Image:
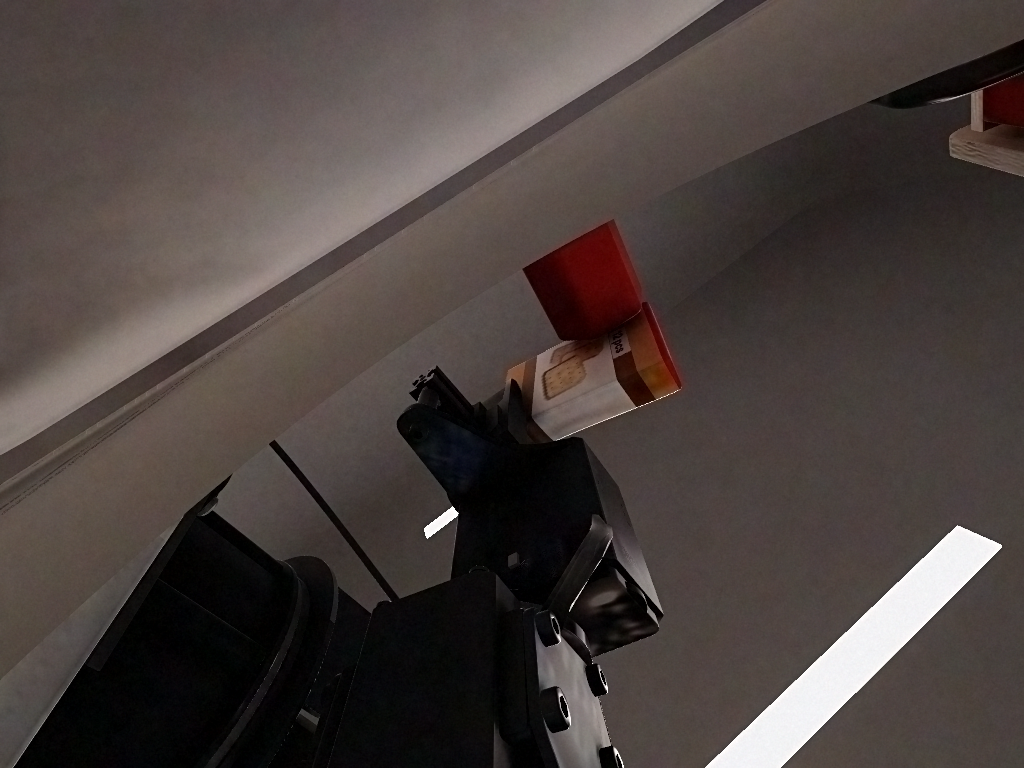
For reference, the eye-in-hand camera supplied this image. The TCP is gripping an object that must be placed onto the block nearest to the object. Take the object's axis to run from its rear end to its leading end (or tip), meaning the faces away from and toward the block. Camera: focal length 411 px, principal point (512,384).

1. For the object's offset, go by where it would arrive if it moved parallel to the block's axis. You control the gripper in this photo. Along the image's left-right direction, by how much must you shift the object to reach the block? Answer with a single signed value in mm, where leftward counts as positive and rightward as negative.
-21.0 mm
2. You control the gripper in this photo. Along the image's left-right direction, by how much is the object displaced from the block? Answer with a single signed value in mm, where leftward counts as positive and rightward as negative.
+21.0 mm
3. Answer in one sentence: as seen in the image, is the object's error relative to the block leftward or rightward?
Its error is leftward.
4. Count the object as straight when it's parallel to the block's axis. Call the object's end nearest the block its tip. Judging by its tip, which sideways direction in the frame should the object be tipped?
Right
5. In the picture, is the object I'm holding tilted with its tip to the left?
Yes
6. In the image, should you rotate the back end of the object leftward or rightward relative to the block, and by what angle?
Leftward, 5.3°
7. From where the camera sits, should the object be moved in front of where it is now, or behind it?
behind
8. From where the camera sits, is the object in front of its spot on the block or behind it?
in front
